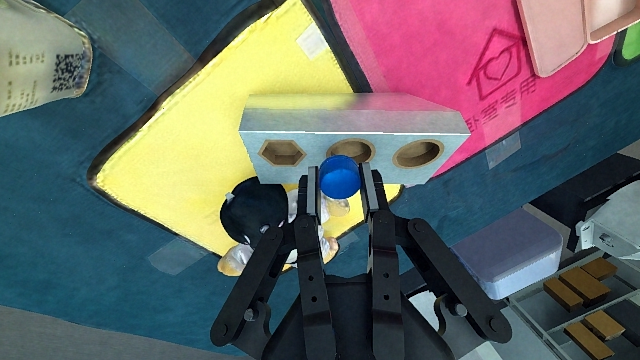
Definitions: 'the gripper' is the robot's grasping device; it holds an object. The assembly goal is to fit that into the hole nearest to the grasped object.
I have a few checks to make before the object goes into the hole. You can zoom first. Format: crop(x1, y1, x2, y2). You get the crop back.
crop(280, 100, 390, 210)
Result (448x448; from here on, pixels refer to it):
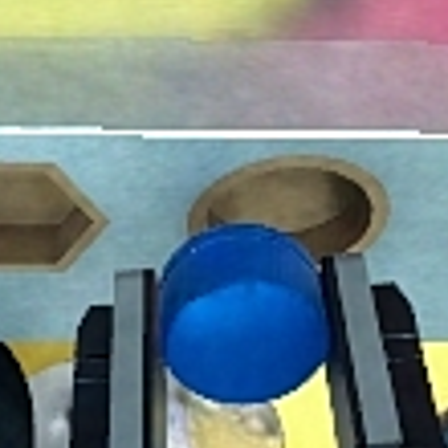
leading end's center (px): (238, 288)
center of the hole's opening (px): (287, 223)
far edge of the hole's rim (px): (290, 270)
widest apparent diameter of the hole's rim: 169 px
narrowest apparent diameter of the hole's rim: 102 px
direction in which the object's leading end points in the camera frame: [0.02, -0.65, 0.76]
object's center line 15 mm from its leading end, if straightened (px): (244, 359)
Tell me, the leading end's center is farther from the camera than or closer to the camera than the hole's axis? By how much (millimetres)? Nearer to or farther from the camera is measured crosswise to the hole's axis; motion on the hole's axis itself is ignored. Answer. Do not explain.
closer, 7.9 mm
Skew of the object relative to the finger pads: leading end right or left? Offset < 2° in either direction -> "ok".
ok
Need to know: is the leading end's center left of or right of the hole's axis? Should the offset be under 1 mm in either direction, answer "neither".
left
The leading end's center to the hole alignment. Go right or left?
right
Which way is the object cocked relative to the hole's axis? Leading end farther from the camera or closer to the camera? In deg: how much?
farther, 18.9°
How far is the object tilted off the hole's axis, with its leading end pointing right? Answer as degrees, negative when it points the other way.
-1.1
